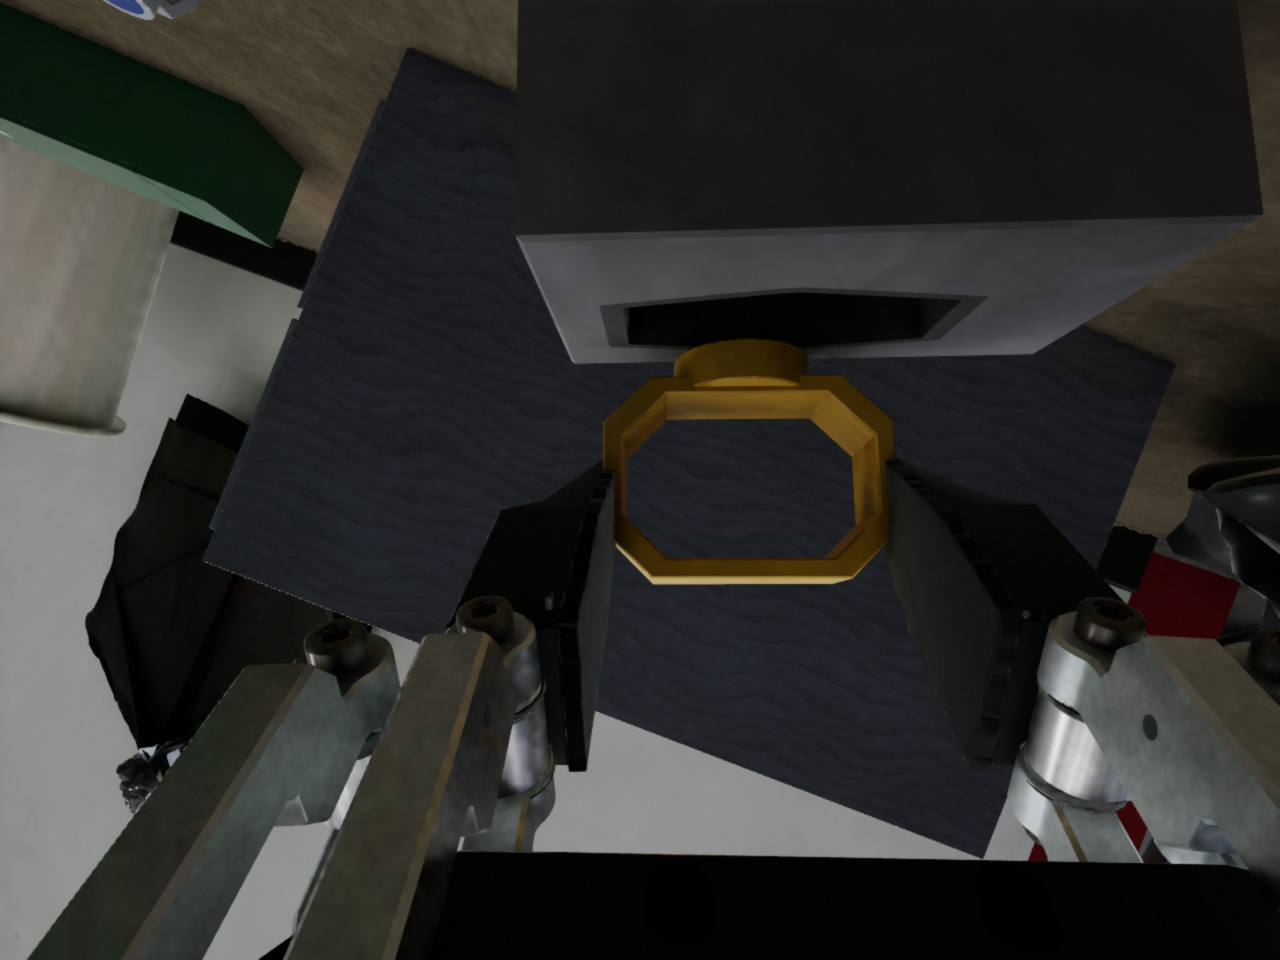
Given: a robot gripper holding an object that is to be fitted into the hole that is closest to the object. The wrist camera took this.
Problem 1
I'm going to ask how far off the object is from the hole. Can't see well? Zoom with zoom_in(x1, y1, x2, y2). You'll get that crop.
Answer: zoom_in(410, 70, 1190, 850)
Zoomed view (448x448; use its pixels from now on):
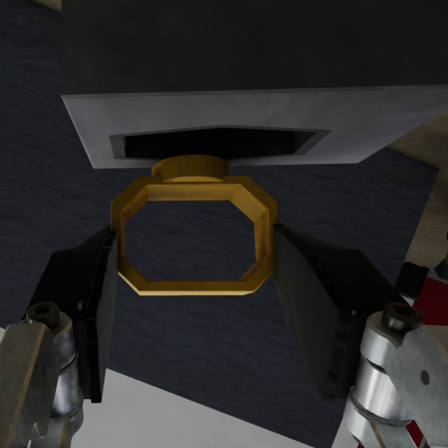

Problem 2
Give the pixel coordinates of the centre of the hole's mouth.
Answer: [213, 145]

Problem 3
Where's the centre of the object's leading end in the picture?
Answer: [190, 168]

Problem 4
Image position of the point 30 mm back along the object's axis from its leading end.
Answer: [192, 263]

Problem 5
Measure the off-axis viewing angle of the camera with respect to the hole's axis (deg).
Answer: 71 deg

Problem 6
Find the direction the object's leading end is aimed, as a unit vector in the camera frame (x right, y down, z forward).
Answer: [0.00, -0.98, 0.20]

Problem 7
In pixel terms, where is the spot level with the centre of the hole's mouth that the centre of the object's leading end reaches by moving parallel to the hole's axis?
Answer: [189, 158]

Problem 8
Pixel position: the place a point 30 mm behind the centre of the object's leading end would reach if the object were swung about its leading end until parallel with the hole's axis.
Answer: [192, 264]

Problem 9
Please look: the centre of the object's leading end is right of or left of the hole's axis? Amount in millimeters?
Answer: left, 7.2 mm

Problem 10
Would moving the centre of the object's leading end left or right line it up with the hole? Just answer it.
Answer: right

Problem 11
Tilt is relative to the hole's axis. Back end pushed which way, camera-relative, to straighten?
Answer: Away from the camera.

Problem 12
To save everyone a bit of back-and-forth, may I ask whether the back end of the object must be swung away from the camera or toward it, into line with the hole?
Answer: Away

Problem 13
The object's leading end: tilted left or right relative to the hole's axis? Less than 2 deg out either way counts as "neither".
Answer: neither

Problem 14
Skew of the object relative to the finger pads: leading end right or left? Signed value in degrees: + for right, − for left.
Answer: -1

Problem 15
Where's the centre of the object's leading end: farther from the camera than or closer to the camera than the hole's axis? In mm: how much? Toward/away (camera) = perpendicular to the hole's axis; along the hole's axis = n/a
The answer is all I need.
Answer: farther, 10.6 mm

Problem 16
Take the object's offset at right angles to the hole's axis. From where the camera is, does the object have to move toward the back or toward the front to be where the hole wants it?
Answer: front
